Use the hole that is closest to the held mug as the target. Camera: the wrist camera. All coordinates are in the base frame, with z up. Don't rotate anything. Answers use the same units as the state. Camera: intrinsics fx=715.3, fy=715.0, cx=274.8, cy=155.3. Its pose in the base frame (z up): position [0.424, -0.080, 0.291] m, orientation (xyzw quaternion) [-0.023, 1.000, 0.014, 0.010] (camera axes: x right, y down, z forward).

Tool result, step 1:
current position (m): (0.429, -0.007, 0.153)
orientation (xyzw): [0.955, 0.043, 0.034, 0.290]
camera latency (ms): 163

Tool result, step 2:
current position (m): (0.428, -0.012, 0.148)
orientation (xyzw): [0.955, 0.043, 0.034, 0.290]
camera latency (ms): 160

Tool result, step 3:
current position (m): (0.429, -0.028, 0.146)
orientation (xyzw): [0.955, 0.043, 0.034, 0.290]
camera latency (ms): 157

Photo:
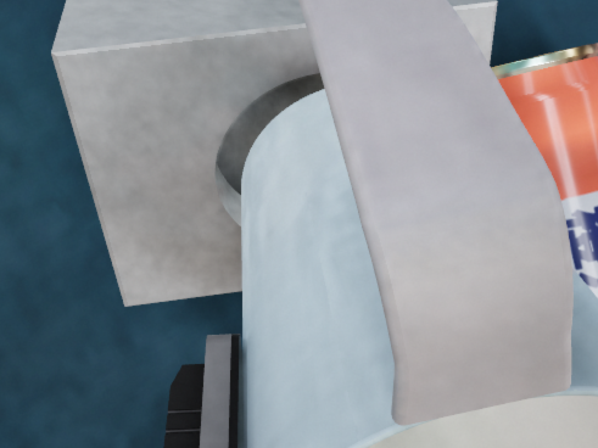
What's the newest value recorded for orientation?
[0.955, 0.043, 0.034, 0.290]

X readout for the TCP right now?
0.429

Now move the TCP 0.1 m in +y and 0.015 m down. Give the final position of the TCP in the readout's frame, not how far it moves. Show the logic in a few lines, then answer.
Now at (0.429, -0.028, 0.146)
Move by (0.000, 0.100, -0.015)
x: 0.429 + 0.000 = 0.429
y: -0.028 + 0.100 = 0.072
z: 0.146 - 0.015 = 0.131
Answer: (0.429, 0.072, 0.131)
